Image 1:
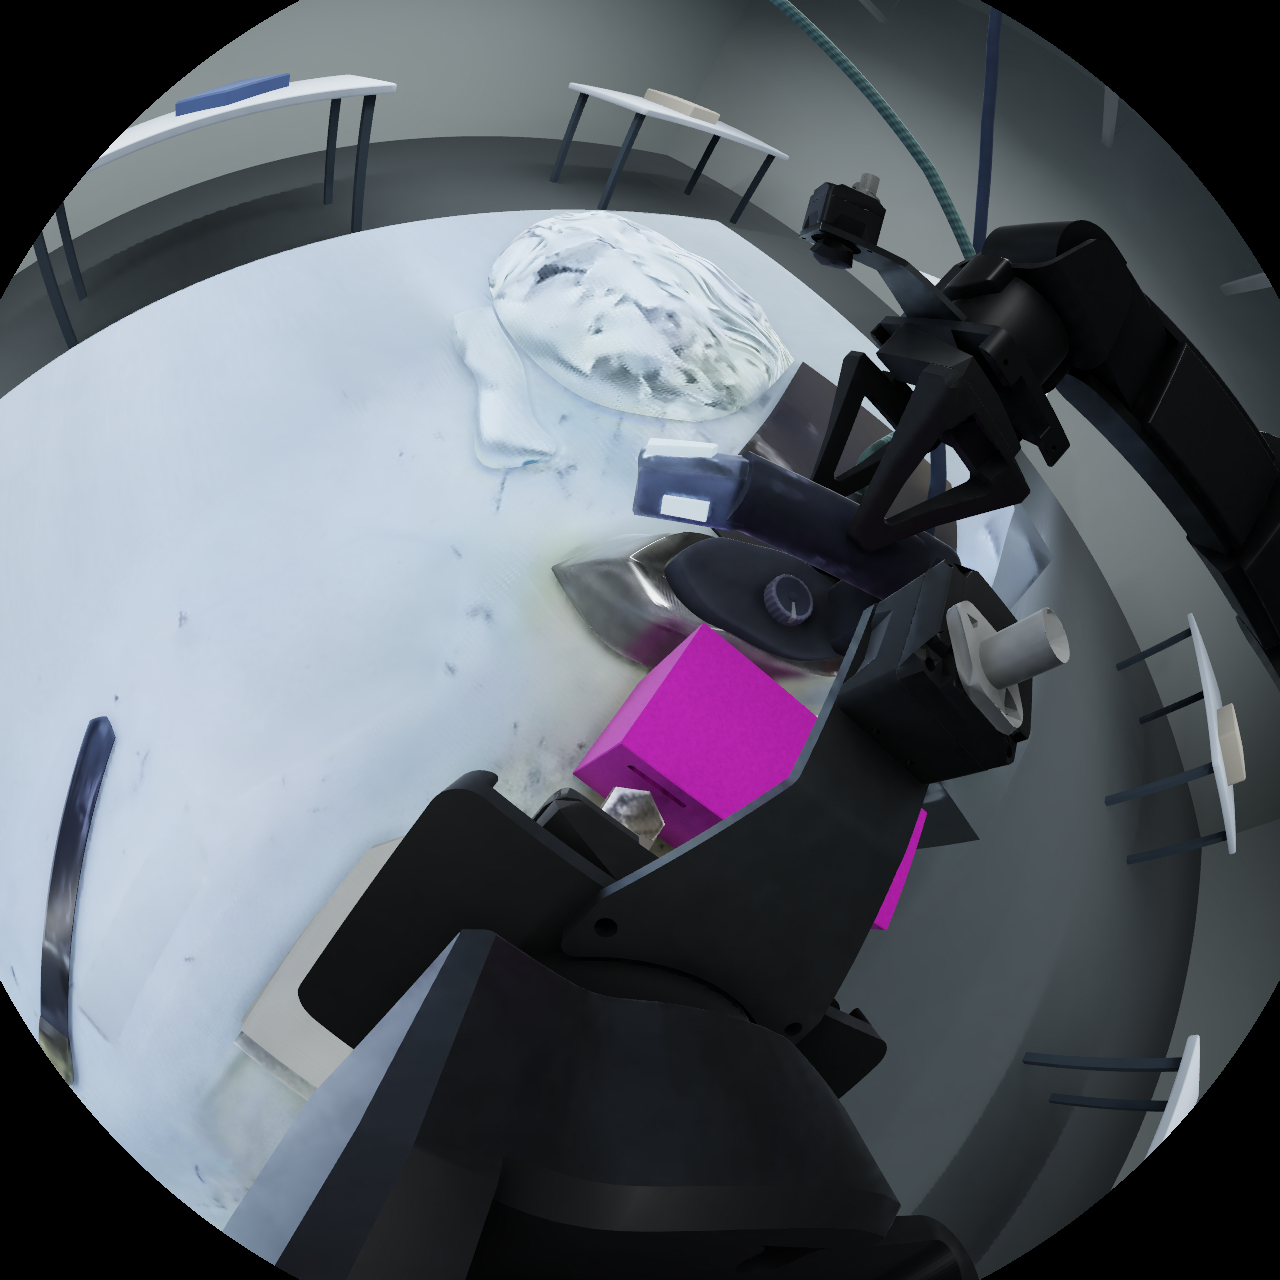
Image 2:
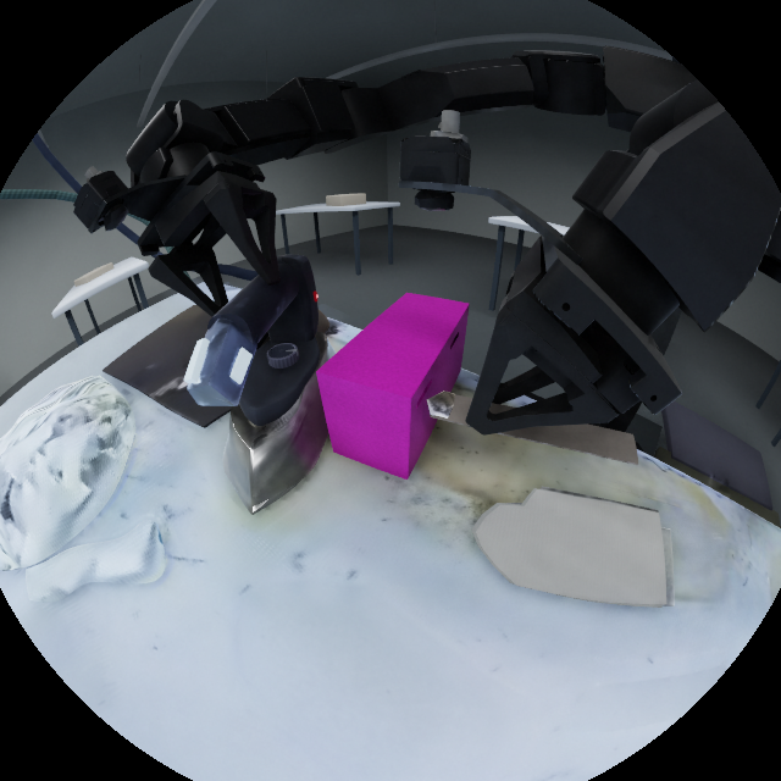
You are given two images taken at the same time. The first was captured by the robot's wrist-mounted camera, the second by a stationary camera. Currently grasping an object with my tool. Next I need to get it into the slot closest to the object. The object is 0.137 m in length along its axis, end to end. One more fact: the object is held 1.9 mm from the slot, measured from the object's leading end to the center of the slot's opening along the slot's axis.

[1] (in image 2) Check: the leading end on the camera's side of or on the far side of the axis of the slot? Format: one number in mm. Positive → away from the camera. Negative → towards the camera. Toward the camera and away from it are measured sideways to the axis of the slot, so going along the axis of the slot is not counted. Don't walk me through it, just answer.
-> +3.5
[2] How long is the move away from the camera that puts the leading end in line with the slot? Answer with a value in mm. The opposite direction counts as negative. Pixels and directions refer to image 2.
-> -3.5
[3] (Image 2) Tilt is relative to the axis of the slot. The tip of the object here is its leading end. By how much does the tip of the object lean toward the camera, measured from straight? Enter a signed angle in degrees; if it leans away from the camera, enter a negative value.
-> -2.5°
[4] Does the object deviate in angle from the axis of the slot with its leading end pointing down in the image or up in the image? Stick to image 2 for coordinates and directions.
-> Down
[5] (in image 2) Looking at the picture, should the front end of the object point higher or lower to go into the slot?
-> higher
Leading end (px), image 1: (648, 791)
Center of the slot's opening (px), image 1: (657, 786)
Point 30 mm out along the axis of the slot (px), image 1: (614, 852)
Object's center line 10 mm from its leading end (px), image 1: (635, 812)
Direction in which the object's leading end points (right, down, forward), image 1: [0.50, -0.65, 0.57]
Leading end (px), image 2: (426, 400)
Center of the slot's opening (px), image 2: (424, 392)
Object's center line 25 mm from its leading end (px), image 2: (465, 409)
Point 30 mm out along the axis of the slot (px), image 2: (471, 405)
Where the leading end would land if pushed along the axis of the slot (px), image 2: (423, 400)
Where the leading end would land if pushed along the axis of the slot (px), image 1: (651, 787)
